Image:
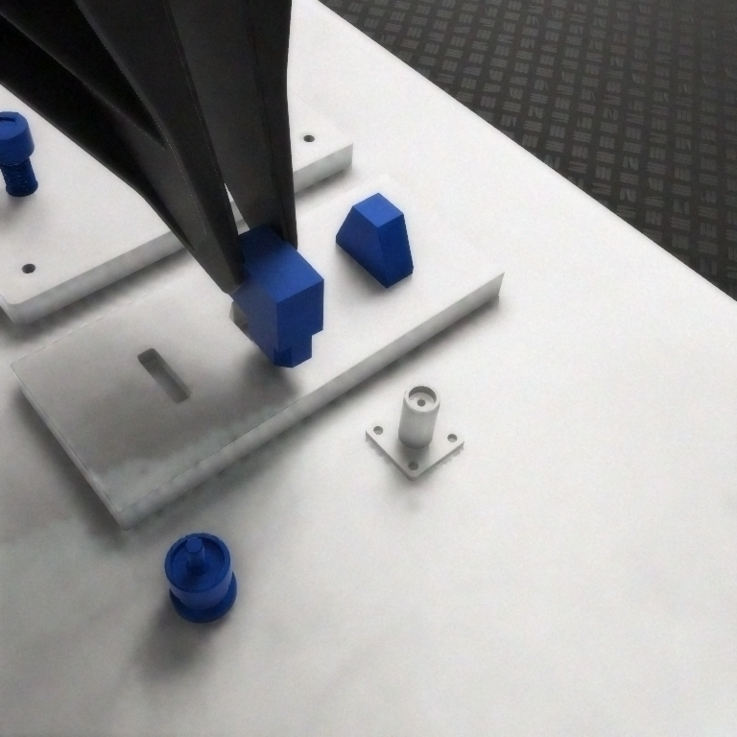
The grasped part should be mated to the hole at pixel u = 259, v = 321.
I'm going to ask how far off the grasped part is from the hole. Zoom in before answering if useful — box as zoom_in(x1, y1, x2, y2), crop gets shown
zoom_in(170, 180, 460, 470)
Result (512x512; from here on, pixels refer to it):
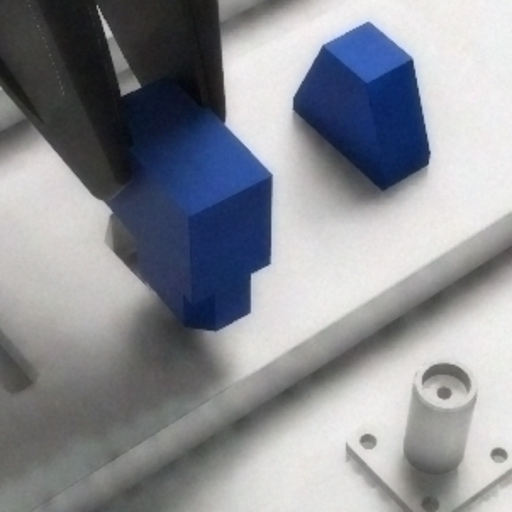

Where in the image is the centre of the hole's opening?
(157, 249)

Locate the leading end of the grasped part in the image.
(188, 285)

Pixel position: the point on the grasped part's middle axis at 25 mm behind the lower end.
(182, 151)

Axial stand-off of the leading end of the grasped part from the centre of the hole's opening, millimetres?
6.0 mm

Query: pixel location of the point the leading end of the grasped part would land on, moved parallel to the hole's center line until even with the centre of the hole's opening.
(189, 313)

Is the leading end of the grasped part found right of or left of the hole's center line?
right

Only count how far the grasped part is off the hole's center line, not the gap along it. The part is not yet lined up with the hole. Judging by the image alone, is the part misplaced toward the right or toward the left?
Toward the right

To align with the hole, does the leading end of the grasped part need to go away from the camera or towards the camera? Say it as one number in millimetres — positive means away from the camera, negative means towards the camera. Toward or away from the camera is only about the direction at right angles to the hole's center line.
11.5

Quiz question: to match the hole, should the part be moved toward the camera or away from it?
Away from it
